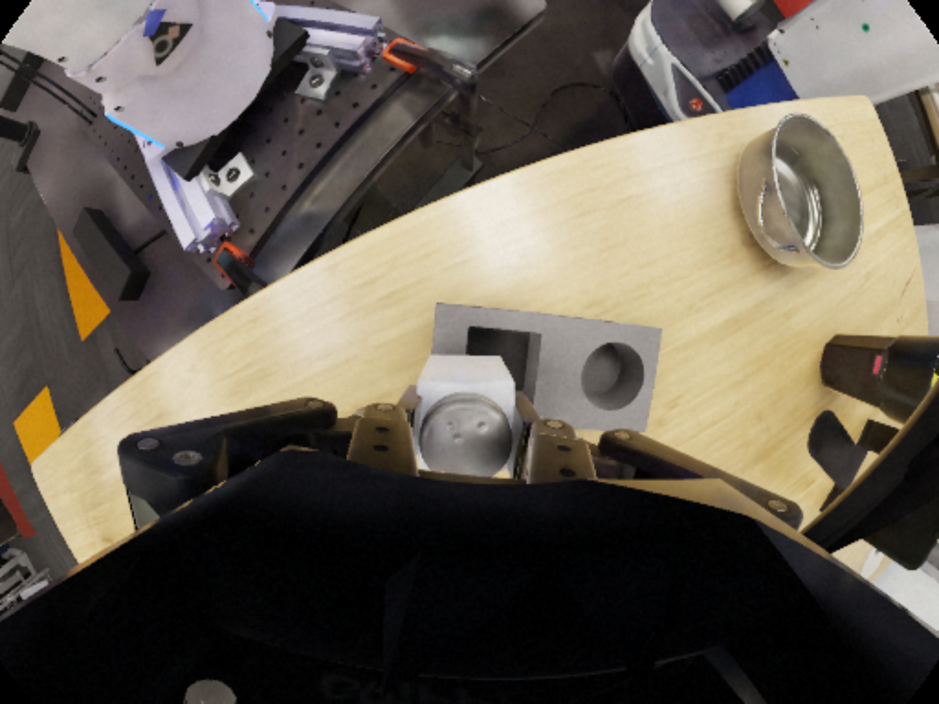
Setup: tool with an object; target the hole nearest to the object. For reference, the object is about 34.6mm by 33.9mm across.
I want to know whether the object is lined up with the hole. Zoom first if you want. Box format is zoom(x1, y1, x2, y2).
zoom(320, 250, 540, 470)
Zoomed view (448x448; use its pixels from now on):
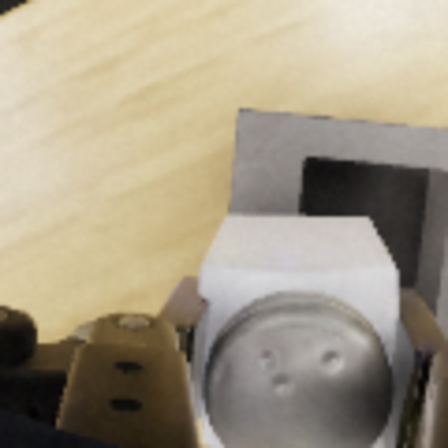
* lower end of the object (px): [296, 287]
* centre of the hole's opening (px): [371, 239]
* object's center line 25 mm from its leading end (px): [296, 319]
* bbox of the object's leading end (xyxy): [224, 214, 370, 356]
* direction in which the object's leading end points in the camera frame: [-0.01, -0.16, 0.99]
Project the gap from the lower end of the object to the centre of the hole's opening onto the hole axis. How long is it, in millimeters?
Hard to tell when looking along the axis: probably 0 to 17 mm. A side view would help.
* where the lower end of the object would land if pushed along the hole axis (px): [296, 277]
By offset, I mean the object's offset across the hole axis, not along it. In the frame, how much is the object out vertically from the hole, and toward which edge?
9.4 mm, toward the bottom edge
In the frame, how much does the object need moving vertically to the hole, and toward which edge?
9.4 mm, toward the top edge
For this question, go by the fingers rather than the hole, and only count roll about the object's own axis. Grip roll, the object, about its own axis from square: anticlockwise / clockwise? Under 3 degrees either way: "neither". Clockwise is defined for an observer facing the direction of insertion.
anticlockwise
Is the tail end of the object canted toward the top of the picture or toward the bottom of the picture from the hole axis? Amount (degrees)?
2 degrees down
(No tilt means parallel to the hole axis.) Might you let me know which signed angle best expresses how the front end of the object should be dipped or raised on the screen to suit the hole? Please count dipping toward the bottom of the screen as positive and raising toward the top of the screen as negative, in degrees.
+2°
